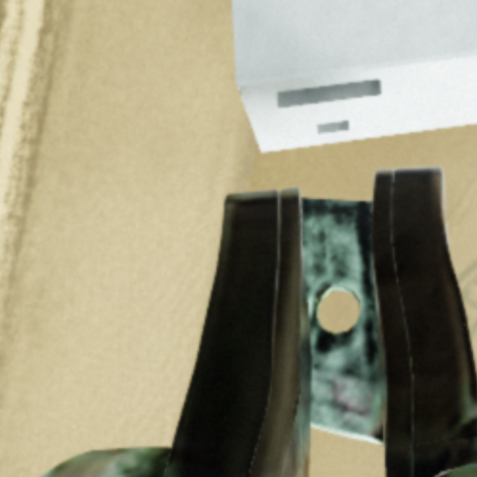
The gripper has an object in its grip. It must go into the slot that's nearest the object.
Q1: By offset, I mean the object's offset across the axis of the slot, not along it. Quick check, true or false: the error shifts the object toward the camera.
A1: False

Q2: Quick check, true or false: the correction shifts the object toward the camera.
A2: True

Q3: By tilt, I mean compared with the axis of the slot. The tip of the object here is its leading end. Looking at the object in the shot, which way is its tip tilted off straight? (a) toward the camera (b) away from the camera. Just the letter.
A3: b

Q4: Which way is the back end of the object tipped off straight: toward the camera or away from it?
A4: The back end is tipped toward the camera.

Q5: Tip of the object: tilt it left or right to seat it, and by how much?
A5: Left by 4°

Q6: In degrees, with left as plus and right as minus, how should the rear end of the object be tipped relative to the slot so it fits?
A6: -4°

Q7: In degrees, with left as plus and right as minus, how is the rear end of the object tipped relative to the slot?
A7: +4°
